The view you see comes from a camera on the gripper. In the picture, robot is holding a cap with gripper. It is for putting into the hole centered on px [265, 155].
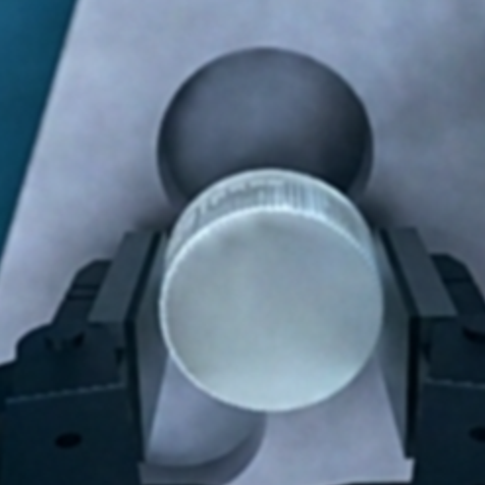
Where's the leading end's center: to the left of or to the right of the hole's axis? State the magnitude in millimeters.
0 mm

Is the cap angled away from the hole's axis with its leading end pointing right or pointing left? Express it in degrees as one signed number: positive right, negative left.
1

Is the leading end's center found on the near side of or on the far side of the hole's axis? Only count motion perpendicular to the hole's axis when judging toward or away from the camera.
Far side

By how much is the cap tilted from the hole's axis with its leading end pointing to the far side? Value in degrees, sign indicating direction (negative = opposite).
1
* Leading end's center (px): (271, 270)
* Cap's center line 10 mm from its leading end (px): (271, 293)
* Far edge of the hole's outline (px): (269, 256)
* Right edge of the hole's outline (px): (374, 150)
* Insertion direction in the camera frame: [0.00, -0.29, 0.96]
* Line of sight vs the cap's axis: 23 degrees
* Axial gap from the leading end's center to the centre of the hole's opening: 5 mm
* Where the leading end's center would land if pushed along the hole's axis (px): (270, 259)
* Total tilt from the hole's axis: 1 degree
